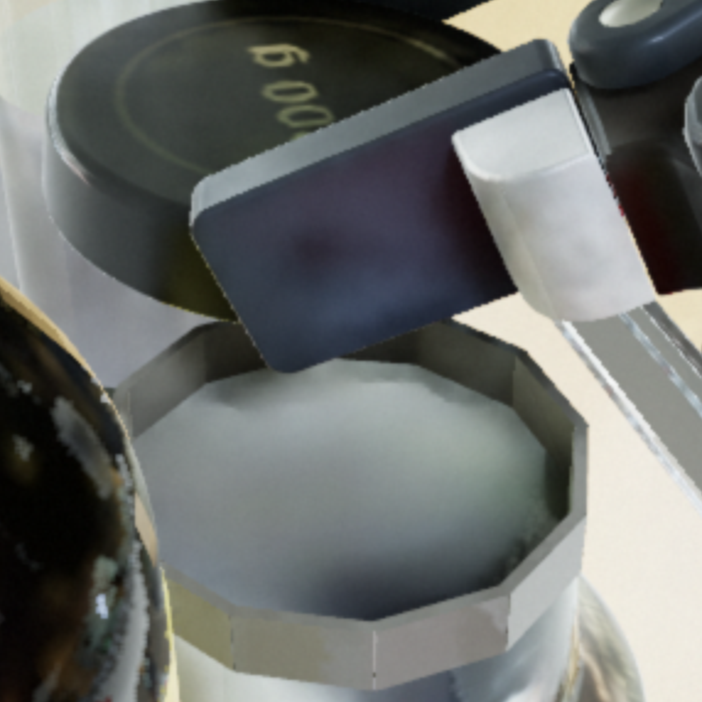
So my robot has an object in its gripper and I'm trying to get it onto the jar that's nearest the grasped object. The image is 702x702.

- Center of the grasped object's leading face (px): (292, 187)
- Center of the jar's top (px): (335, 443)
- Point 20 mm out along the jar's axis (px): (332, 290)
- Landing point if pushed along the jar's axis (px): (294, 268)
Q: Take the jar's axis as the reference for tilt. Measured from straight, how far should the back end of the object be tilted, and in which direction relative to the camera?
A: 1.6°, toward the camera
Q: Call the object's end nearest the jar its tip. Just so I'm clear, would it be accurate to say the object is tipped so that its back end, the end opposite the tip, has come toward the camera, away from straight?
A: No
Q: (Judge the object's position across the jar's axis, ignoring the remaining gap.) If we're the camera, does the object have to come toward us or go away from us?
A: toward us
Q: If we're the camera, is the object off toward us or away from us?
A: away from us
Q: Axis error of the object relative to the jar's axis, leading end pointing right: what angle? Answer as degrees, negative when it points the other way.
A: -6.1
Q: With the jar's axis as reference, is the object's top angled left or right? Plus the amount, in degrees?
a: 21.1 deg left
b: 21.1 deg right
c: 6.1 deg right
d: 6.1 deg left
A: c
